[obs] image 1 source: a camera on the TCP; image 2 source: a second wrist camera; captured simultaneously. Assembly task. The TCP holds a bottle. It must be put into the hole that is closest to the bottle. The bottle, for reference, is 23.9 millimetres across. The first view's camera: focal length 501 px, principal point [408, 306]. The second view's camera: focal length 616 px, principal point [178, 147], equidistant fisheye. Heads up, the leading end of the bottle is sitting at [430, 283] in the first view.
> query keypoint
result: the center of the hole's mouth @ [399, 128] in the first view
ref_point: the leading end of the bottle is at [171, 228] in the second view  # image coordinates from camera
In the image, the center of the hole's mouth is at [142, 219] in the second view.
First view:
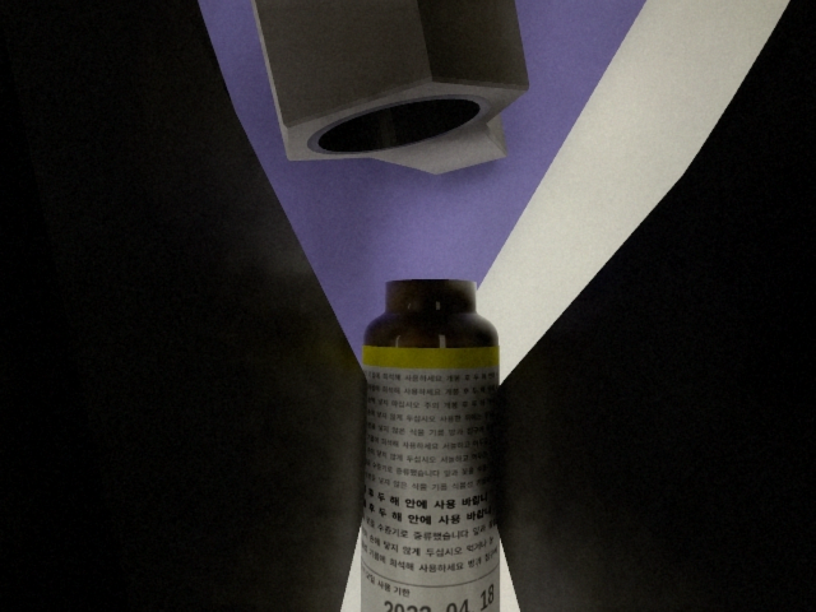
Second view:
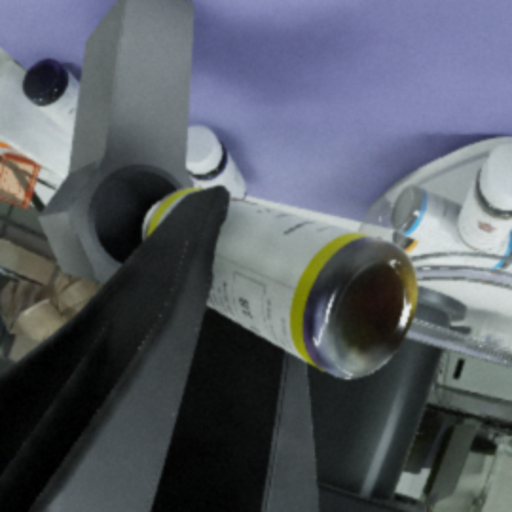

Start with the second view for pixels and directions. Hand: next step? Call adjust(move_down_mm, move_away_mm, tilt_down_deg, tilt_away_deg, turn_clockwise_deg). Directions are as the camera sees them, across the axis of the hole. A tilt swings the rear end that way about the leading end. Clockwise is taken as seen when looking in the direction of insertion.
adjust(-2.9, 1.3, -13, -7, 0)
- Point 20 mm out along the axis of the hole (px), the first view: [421, 240]
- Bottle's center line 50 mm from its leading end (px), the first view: [430, 570]
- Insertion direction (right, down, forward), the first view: [-0.21, -0.97, -0.11]
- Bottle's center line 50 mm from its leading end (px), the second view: [297, 282]
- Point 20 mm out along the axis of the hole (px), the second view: [165, 217]
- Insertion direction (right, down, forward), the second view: [-0.36, 0.14, 0.92]
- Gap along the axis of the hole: 27.7 mm
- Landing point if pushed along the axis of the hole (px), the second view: [138, 229]
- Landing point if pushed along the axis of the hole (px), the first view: [398, 124]
